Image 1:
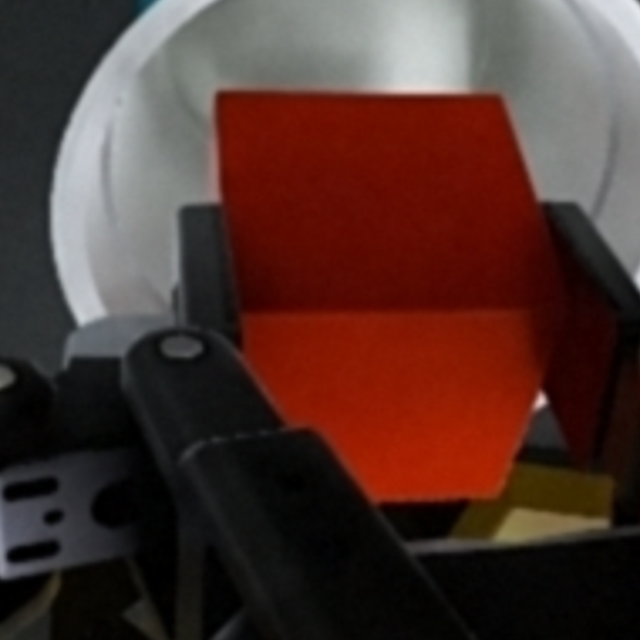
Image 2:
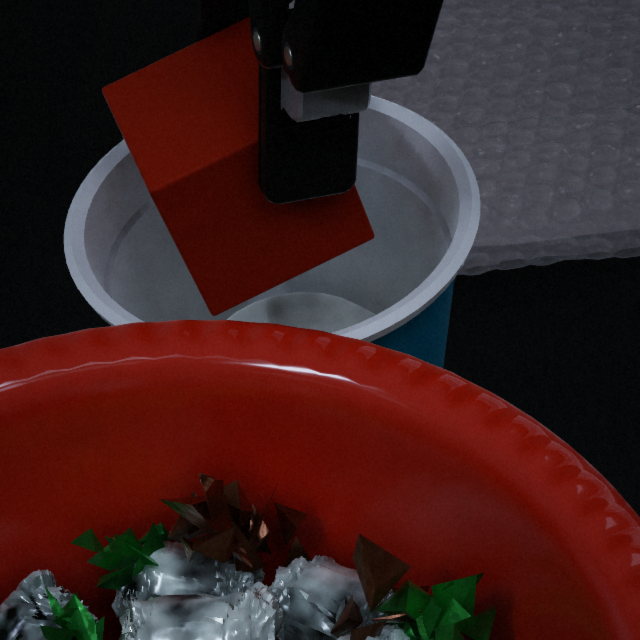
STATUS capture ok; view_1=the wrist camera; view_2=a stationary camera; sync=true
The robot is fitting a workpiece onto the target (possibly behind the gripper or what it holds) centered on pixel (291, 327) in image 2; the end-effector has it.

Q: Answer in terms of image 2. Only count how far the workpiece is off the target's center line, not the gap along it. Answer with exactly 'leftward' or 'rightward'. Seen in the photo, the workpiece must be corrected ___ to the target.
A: rightward

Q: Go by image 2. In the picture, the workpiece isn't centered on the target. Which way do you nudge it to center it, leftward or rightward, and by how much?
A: Rightward, 2.6 mm

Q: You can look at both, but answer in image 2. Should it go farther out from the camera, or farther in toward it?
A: Farther in toward the camera, 5.0 mm.

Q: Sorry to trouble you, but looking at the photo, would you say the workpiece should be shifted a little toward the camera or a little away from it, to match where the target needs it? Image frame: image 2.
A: toward

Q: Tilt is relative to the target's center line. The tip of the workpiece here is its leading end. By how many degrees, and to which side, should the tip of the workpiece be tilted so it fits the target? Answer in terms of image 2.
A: 12° to the left

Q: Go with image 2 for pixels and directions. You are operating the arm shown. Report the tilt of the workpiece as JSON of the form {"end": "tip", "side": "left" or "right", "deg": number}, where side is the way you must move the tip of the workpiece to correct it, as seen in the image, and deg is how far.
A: {"end": "tip", "side": "left", "deg": 12}

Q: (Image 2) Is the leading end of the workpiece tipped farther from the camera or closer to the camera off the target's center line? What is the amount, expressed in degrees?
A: farther, 2°
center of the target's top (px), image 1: [349, 100]
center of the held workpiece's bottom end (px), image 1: [343, 197]
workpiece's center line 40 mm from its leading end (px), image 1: [376, 396]
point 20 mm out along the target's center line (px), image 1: [367, 154]
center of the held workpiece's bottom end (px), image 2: [266, 225]
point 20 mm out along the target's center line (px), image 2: [283, 271]
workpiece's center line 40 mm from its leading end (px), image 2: [213, 108]
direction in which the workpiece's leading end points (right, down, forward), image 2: [0.29, 0.65, 0.71]
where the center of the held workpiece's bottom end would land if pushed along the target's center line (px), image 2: [279, 316]
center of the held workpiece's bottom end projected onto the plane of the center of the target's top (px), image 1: [318, 107]

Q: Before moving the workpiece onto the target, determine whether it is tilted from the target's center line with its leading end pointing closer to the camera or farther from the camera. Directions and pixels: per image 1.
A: closer
